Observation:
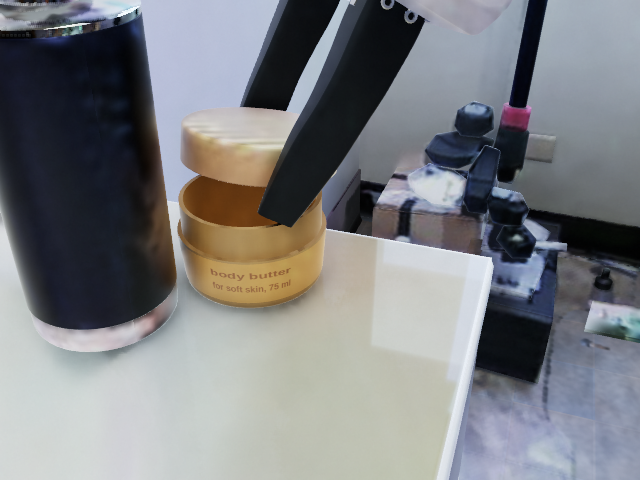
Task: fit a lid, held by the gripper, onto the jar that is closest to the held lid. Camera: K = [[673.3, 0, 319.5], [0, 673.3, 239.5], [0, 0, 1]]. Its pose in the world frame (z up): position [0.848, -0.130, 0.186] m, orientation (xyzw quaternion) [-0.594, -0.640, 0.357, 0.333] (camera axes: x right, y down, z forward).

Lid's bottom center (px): (259, 161)
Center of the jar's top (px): (250, 193)
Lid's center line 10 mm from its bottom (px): (260, 140)
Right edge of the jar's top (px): (322, 189)
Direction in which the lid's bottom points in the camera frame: [-0.11, 0.92, 0.39]
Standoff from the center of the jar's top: 10.5 mm
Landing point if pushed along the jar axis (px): (260, 182)
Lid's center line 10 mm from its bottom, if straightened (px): (258, 141)

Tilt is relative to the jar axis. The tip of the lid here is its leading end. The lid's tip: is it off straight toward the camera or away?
Toward, by 8°.

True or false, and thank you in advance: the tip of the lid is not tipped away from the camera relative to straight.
True

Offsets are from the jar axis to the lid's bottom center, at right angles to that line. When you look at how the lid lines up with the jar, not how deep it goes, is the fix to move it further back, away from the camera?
No

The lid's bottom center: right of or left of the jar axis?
Right

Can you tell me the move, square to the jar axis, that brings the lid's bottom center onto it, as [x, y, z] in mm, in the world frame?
[11.3, -2.8, 0.0]

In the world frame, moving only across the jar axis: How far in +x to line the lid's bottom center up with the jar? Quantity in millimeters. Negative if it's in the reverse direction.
11.3

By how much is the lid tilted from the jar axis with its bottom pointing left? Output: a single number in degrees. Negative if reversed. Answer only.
7

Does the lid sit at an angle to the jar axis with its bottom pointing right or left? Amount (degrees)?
7° left

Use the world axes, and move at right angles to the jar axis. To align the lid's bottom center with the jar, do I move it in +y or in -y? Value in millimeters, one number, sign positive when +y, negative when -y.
-2.8

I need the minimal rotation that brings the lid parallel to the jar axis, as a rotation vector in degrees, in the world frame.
[5, 9, 0]

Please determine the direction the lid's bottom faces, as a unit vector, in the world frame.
[0.16, -0.09, -0.98]
